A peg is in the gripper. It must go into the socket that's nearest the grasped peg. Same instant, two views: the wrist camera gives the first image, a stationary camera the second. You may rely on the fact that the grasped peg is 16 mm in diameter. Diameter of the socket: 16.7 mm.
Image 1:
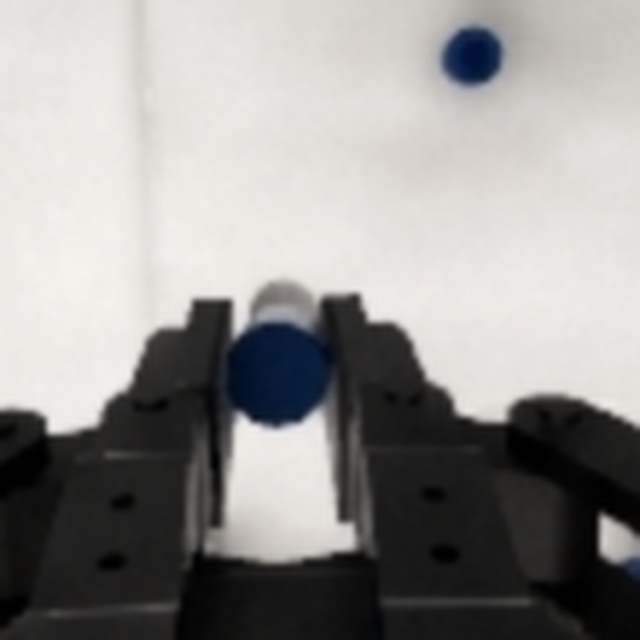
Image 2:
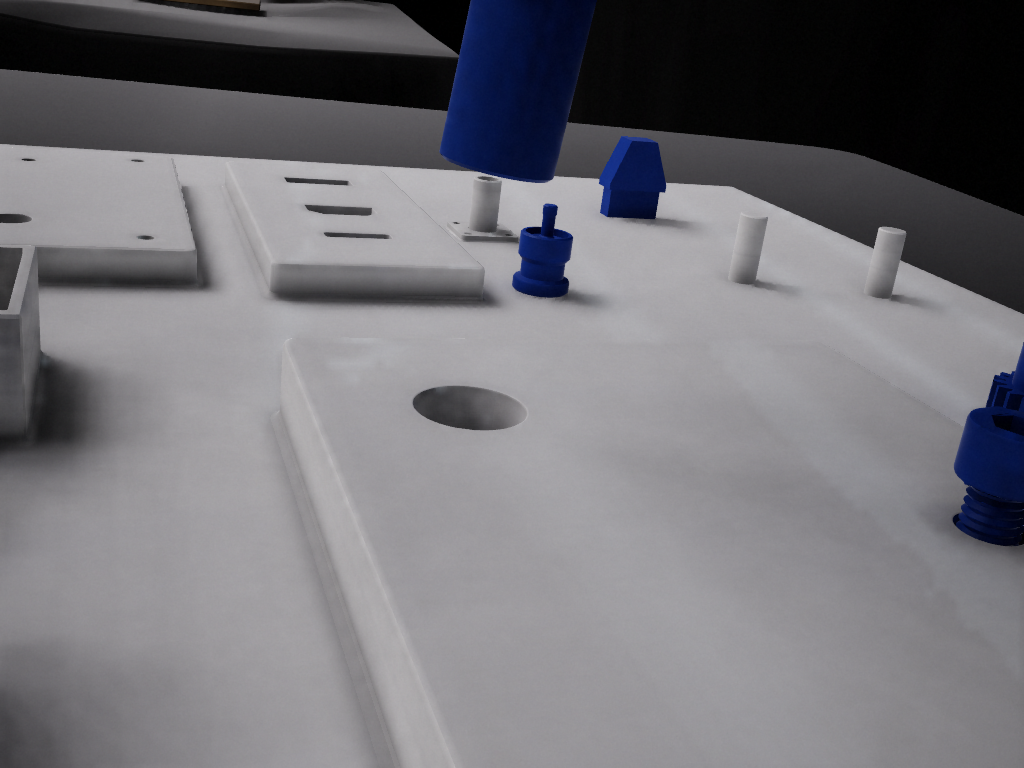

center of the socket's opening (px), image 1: [284, 313]
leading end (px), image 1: [280, 344]
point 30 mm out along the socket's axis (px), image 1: [282, 338]
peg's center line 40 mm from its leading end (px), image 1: [277, 367]
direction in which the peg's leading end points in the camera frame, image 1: [0.01, 0.02, 1.00]
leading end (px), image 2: [495, 168]
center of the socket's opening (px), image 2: [470, 406]
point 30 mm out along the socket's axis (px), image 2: [492, 206]
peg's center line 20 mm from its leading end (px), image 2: [529, 18]
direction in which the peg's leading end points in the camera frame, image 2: [-0.23, 0.92, 0.32]
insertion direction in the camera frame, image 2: [-0.12, 0.93, 0.35]
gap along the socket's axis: 35 mm
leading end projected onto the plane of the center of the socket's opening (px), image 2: [469, 405]
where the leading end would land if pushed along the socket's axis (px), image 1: [282, 313]

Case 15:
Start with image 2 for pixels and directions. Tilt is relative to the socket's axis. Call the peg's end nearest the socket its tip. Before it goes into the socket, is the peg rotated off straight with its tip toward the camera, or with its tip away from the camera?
It's rotated with its tip toward the camera.

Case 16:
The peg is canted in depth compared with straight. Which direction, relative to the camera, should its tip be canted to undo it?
Away from the camera

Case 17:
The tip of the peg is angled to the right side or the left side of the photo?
It is angled to the left side.

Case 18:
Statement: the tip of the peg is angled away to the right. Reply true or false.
false
